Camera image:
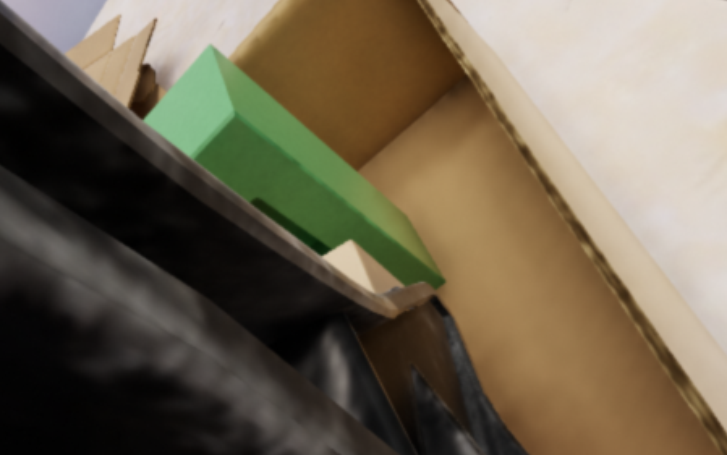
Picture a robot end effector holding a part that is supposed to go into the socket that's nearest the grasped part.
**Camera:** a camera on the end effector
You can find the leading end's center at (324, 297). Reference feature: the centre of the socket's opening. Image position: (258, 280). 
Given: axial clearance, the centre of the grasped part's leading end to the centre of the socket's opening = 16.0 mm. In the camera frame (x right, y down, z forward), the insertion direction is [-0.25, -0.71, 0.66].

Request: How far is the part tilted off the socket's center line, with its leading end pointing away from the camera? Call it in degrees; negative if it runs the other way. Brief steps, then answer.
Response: If it were straight, the part would be seen about 49° from end-on
It's seen about 62° from end-on
Its rear end leans 62 - 49 = 13° farther from the camera, so its leading end points closer to the camera
Answer: -13
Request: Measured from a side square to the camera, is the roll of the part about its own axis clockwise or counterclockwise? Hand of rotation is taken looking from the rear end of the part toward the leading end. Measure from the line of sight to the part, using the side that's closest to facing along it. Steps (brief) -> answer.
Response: Across its leading end, its midline runs from (270, 329) to (382, 264)
Square to the camera, that would run from (260, 321) to (388, 274)
So it's rolled about 20° counterclockwise
Answer: Counterclockwise
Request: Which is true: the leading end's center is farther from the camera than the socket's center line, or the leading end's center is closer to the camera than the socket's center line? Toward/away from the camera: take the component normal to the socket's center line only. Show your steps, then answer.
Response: Leading end at (324, 297), socket at (258, 280)
Gap along the axis ≈ 16.0 mm
Pushed straight in, it lands at (305, 251)
Its miss has a component of 12.8 px closer to the camera
Scale that way ≈ 2.92 px/mm
Offset = 12.8 / 2.92 = 4.4 mm
Answer: Closer
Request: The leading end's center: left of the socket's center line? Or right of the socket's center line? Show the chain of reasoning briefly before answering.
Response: Leading end at (324, 297), socket at (258, 280)
Gap along the axis ≈ 16.0 mm
Pushed straight in, it lands at (305, 251)
Its miss has a component of 54.4 px right
Scale that way ≈ 4.11 px/mm
Offset = 54.4 / 4.11 = 13.2 mm
Answer: Right
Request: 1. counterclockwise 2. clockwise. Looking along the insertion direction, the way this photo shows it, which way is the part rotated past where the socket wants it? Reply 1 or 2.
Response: 2
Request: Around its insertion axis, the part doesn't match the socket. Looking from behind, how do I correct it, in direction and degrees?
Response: Counter-clockwise by 7°
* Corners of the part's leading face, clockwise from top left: (230, 309), (351, 236), (408, 287), (303, 344)
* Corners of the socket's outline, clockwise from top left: (152, 295), (256, 196), (357, 266), (260, 346)
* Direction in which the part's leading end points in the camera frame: [-0.28, -0.83, 0.49]
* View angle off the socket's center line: 46 degrees
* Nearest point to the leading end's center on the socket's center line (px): (272, 328)
